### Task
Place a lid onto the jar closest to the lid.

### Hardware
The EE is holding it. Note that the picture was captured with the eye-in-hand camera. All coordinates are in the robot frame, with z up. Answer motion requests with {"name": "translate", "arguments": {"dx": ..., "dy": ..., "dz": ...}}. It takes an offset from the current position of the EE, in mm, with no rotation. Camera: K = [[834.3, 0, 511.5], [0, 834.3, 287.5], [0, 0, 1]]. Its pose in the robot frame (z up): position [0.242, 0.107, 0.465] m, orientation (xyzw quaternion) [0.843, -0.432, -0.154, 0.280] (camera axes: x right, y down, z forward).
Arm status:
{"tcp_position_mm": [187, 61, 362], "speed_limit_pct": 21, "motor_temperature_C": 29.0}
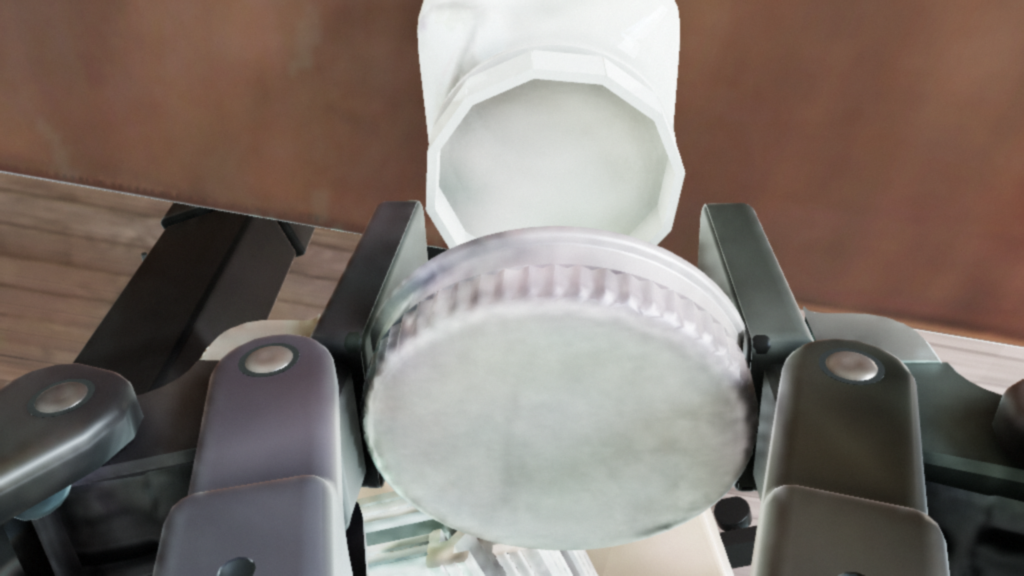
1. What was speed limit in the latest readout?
21%
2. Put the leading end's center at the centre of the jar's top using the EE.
{"name": "translate", "arguments": {"dx": 3, "dy": 2, "dz": -36}}
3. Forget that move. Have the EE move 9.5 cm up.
{"name": "translate", "arguments": {"dx": 0, "dy": 0, "dz": 95}}
